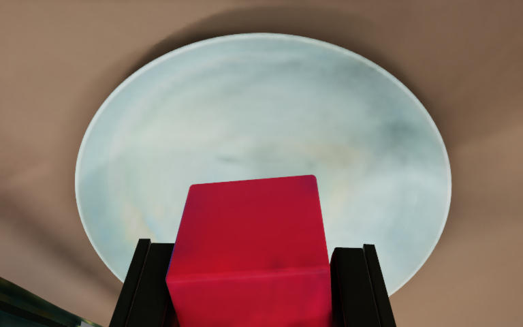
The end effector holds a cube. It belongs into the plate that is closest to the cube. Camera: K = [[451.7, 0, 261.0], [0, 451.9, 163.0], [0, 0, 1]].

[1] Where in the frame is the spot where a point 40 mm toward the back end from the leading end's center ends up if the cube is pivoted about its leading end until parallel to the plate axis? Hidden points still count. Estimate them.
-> (256, 303)

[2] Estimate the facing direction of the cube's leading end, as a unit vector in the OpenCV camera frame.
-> [0.02, -0.53, 0.85]

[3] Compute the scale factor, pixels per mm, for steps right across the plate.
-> 2.0

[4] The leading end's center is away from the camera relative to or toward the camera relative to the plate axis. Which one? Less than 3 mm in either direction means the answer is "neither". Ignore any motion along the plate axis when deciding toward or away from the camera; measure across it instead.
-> toward

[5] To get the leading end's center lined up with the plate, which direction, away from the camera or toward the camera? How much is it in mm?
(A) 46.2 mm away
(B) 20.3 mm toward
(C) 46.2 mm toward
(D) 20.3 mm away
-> D

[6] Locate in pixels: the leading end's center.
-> (259, 226)

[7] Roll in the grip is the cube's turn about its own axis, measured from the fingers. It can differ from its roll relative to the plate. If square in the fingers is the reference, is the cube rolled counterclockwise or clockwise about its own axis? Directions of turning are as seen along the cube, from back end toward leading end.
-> counterclockwise

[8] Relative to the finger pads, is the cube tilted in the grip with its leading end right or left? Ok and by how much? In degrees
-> 0 degrees

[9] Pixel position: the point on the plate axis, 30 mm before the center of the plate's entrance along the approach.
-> (260, 261)

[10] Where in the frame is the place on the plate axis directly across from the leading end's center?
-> (260, 261)

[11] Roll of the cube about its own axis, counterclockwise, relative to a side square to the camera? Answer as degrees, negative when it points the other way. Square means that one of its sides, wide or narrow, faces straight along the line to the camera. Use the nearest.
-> 8

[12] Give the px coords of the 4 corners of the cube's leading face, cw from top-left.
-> (189, 182), (315, 172), (321, 264), (210, 271)

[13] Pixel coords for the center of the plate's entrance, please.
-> (261, 217)

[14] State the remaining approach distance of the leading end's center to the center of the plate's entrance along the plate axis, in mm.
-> 30.0 mm

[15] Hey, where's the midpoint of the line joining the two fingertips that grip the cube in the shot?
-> (257, 250)

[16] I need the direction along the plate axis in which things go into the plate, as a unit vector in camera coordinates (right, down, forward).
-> [0.02, -0.54, 0.84]

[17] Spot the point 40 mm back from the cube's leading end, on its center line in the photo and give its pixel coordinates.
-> (256, 302)

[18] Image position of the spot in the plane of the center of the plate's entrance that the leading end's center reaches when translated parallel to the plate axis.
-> (260, 184)

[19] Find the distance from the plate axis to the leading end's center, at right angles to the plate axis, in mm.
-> 20.4 mm
